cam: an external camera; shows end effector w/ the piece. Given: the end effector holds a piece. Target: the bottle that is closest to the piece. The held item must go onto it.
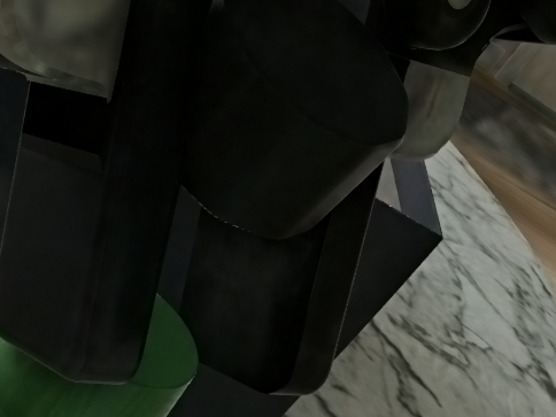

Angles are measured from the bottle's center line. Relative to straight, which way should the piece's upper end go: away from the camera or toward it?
Its upper end should go away from the camera.
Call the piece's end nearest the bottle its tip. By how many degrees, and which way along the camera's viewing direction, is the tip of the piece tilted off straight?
11.3° away from the camera
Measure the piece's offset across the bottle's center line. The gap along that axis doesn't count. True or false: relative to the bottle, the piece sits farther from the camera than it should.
True
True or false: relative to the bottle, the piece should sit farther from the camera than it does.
False
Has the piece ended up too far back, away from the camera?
Yes
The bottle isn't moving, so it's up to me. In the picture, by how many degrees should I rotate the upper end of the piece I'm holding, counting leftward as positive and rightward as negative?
6.3°
